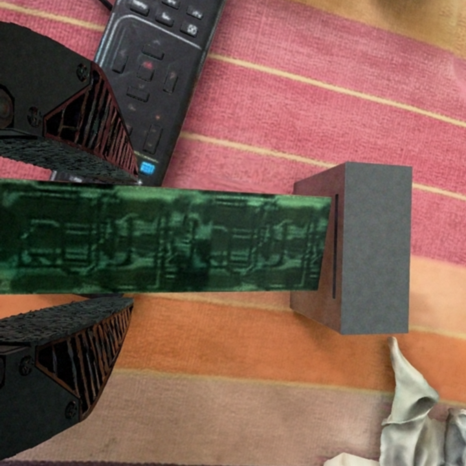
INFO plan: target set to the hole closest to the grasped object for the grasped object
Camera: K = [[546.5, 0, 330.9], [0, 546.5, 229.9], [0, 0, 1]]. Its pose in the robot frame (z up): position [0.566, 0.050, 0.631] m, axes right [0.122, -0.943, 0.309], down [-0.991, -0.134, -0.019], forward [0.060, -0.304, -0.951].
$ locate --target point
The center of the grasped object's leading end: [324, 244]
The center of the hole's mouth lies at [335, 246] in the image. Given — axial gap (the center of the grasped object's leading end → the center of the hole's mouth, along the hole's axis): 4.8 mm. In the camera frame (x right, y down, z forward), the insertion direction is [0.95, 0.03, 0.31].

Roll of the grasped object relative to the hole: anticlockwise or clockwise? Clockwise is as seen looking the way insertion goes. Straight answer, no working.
clockwise
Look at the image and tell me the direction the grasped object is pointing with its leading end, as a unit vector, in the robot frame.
[0.11, -0.99, -0.08]
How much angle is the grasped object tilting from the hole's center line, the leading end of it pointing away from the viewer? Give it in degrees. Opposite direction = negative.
4.5
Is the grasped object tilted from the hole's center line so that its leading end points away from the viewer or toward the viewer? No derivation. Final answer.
away
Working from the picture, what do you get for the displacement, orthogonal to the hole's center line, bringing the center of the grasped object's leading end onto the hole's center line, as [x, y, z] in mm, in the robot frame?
[-0.5, 0.0, -0.1]
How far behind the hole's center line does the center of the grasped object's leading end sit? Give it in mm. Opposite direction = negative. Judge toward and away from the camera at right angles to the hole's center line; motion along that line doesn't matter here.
-0.1
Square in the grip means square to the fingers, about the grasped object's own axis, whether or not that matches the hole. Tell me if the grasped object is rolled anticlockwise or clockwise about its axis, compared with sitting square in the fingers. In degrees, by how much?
clockwise, 18.3°
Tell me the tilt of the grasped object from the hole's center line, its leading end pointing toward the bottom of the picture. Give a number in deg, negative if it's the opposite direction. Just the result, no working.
-0.4
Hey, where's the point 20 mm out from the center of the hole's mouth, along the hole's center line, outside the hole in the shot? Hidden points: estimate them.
[287, 245]
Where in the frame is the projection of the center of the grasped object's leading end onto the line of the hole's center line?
[324, 246]
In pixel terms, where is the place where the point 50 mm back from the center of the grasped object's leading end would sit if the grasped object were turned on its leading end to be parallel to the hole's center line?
[198, 241]
